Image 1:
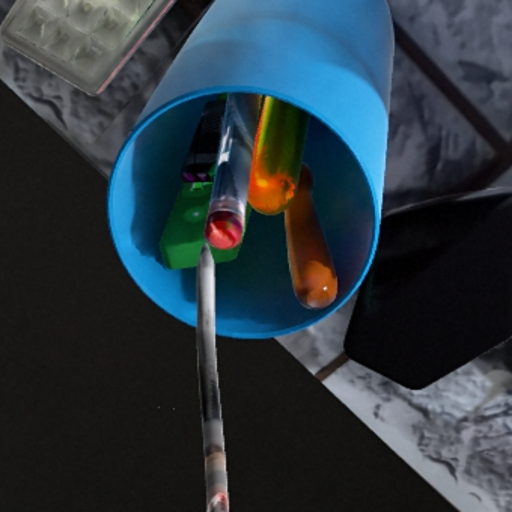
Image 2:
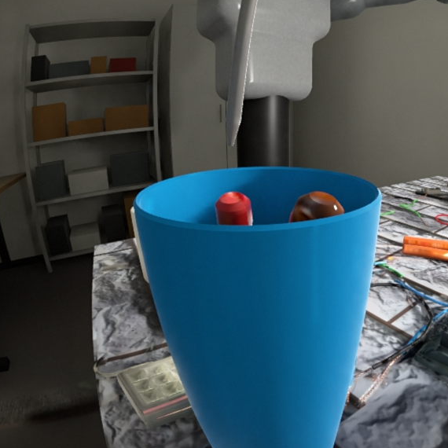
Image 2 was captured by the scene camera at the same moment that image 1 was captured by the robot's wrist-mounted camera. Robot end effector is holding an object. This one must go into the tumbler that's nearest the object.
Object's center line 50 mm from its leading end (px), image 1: (217, 341)
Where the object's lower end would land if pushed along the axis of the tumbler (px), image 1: (212, 224)
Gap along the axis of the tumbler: 14.0 mm
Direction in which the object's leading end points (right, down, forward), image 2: [-0.23, 0.90, 0.36]
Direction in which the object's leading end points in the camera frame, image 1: [-0.08, -0.65, 0.75]
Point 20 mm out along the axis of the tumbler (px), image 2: (255, 127)
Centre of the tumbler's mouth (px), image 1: (240, 221)
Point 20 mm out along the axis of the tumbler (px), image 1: (230, 251)
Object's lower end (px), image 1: (204, 245)

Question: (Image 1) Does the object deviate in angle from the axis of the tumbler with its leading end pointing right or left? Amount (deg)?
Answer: Left, 14 degrees

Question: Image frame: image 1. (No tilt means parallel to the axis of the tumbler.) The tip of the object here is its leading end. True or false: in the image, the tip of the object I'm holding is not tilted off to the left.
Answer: False

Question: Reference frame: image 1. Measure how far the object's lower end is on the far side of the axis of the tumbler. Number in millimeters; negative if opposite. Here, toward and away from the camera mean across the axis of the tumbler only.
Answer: 4.4

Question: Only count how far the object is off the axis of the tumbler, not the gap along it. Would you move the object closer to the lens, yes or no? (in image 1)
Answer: Yes
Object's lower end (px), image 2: (230, 145)
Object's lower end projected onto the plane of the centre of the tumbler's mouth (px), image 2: (231, 186)
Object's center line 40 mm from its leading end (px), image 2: (255, 28)
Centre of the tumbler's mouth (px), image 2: (256, 185)
